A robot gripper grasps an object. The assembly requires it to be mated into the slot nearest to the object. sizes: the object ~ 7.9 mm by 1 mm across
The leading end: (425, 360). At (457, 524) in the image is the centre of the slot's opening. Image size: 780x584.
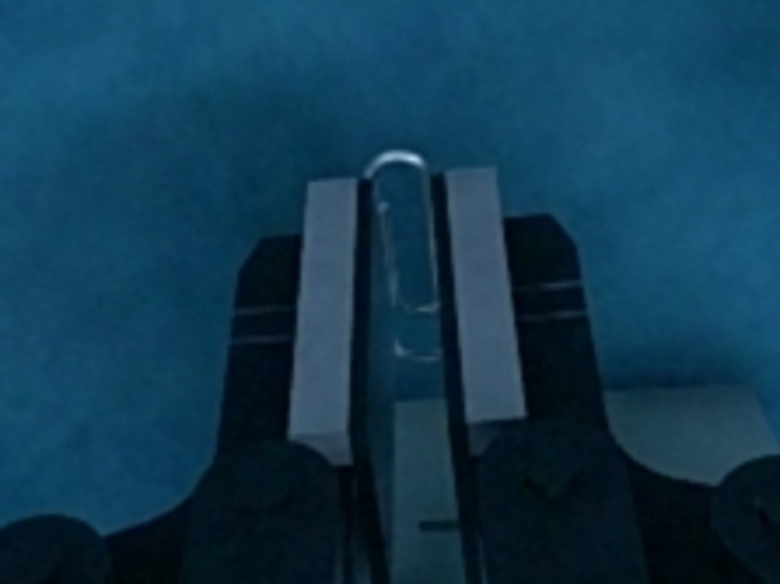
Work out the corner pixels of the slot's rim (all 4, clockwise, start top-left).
(417, 521), (495, 517), (497, 527), (419, 531)
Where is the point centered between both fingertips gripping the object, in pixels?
(412, 287)
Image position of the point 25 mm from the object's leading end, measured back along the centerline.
(402, 179)
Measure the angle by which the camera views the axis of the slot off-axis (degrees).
55°
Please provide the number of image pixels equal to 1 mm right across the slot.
8.8
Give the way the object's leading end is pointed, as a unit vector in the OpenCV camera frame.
[0.10, 0.85, 0.51]
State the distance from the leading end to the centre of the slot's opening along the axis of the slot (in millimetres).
21 mm
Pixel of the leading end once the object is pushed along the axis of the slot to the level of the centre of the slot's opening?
(427, 525)
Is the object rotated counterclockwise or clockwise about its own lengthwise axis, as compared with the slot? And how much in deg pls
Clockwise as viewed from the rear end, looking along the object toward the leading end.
clockwise, 3°
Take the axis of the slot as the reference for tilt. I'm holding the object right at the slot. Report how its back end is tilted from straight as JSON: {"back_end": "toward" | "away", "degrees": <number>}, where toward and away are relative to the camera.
{"back_end": "toward", "degrees": 13}
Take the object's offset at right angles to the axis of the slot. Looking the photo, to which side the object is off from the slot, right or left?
Left
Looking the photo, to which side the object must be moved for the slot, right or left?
Right
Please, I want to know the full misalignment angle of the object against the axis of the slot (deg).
14°
